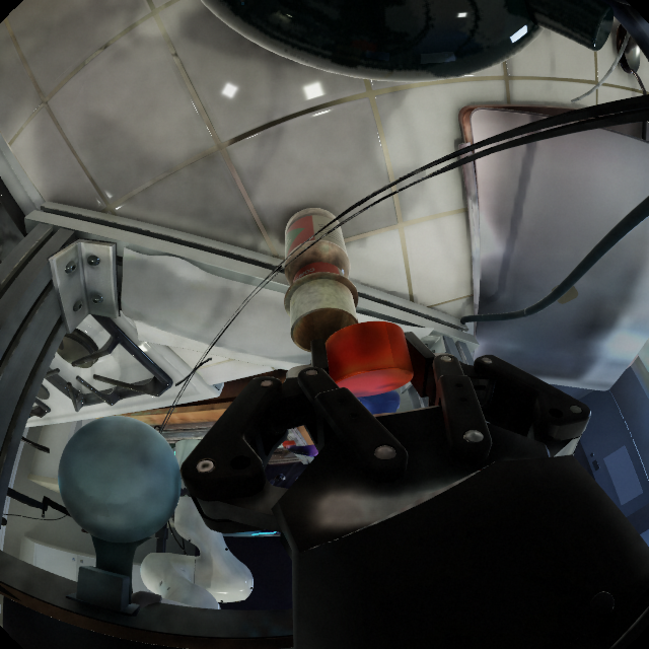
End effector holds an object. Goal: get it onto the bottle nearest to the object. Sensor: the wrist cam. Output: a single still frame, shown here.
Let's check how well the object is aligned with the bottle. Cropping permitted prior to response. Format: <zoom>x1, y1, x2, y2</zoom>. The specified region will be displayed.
<zoom>250, 220, 470, 440</zoom>
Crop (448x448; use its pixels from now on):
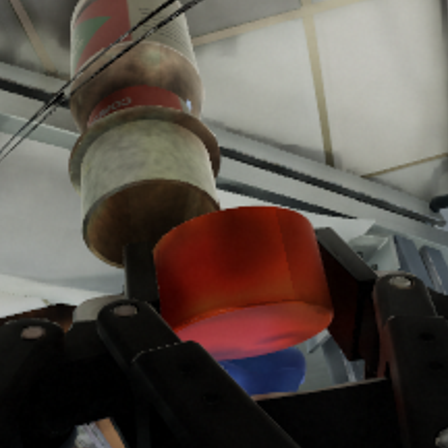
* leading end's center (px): (233, 246)
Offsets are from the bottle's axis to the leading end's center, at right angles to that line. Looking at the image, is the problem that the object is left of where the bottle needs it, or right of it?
It's right of it.
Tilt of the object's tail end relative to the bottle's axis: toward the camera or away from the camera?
away
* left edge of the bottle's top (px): (83, 240)
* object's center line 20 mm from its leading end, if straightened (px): (247, 310)
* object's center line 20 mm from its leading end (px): (246, 317)
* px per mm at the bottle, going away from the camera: 2.4
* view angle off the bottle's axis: 49°
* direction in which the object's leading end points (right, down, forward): [-0.11, -0.86, 0.50]
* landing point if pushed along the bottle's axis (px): (228, 222)
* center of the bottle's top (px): (152, 229)
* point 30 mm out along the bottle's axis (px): (164, 323)
